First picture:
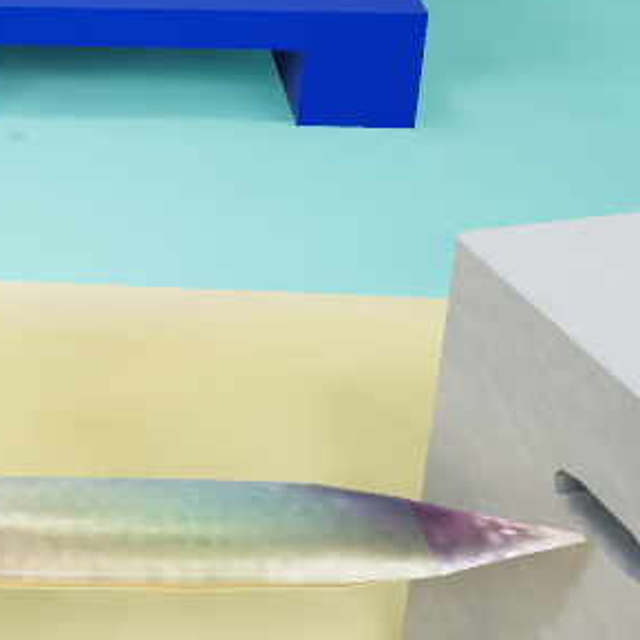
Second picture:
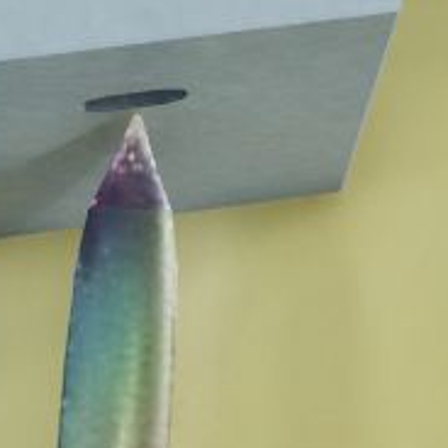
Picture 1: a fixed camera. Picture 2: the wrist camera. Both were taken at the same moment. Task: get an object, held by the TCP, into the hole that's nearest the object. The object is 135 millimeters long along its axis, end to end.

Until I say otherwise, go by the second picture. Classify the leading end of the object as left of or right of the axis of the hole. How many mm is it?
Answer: 0 mm
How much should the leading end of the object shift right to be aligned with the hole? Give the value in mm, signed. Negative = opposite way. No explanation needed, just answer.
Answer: 0
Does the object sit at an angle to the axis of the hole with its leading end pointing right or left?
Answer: right
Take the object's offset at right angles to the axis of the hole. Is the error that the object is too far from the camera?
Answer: Yes
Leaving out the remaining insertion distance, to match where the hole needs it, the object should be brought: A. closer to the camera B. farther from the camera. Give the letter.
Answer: A
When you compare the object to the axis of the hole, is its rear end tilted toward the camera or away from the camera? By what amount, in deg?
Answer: toward, 1 degree
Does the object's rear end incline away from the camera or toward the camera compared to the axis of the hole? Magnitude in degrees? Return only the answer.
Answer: toward, 1 degree
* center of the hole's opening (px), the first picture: [601, 525]
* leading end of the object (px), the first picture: [584, 537]
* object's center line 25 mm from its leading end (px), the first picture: [312, 533]
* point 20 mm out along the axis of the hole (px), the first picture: [401, 553]
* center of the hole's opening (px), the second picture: [134, 100]
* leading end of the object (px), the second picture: [137, 114]
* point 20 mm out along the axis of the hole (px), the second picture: [156, 229]
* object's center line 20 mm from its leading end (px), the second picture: [127, 243]
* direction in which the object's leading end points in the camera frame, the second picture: [0.05, -0.97, 0.24]
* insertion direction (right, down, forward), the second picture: [-0.17, -0.96, 0.22]
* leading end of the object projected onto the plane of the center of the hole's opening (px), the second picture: [135, 103]
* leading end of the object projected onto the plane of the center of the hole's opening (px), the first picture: [600, 535]
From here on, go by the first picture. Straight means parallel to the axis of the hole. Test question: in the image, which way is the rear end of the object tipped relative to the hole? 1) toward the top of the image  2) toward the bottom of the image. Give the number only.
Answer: 1
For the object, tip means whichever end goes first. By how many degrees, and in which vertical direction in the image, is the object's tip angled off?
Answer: 9° down
